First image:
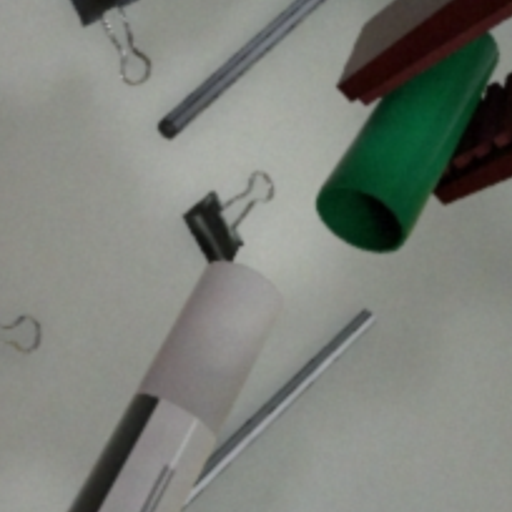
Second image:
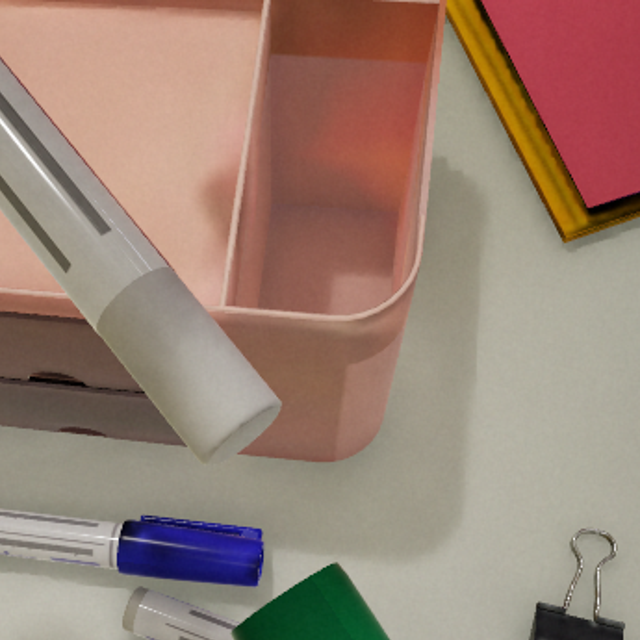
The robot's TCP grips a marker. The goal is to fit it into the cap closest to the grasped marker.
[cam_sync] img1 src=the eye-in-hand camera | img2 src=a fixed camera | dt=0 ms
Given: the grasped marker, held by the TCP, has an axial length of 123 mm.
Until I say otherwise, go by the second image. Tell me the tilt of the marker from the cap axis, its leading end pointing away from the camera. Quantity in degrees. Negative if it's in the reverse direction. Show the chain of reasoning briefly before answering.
Leading end at (244, 437)
50 mm back along its center line: (27, 166)
If it were straight, that would be at (49, 154)
The difference has a component of 4.6 px towards the camera
At about 4.01 px/mm, that's 4.6 / 4.01 = 1.1 mm
Its back end leans asin(1.1 / 50) = 1° that way, so its leading end points away from the camera
Final answer: 1
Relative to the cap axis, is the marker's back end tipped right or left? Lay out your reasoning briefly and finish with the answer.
Leading end at (244, 437)
50 mm back along its center line: (27, 166)
If it were straight, that would be at (49, 154)
The difference has a component of 25.4 px left
At about 7.1 px/mm, that's 25.4 / 7.1 = 3.6 mm
Its back end leans asin(3.6 / 50) = 4° that way, so its leading end points right
Final answer: Left
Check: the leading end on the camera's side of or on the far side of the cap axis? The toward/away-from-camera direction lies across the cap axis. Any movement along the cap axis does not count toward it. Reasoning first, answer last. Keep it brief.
The second image: leading end at (244, 437), cap at (284, 598)
The first image: leading end at (245, 285), cap at (359, 219)
Let g be the gap along the axis, d the offset away from the second image's camera, and s the offset to the right in the second image
s ≈ 7.4 mm
In the second image it looks 20.7 mm out along the axis: 1.0 g - 0.08 d = 20.7
In the first image it looks -9.8 mm across the axis (right is positive): -0.73 d - 0.69 s = -9.8
Solving: g = 21.2 mm, d = 6.4 mm
Final answer: Far side
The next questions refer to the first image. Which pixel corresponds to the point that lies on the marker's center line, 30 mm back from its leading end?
(153, 456)
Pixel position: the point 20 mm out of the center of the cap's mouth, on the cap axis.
(303, 314)
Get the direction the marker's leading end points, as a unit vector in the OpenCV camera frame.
[0.46, -0.79, 0.40]
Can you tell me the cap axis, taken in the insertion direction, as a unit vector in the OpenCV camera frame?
[0.52, -0.74, 0.43]
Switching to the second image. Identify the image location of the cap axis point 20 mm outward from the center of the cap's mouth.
(195, 467)
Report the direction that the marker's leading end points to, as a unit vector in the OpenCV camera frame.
[0.60, 0.78, -0.17]
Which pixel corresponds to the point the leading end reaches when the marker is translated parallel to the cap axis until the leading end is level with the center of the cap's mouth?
(335, 569)
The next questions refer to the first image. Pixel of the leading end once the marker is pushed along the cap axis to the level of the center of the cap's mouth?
(308, 187)
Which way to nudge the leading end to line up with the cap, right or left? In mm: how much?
Right, 9.8 mm
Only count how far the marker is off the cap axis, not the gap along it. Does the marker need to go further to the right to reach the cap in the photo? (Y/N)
Y
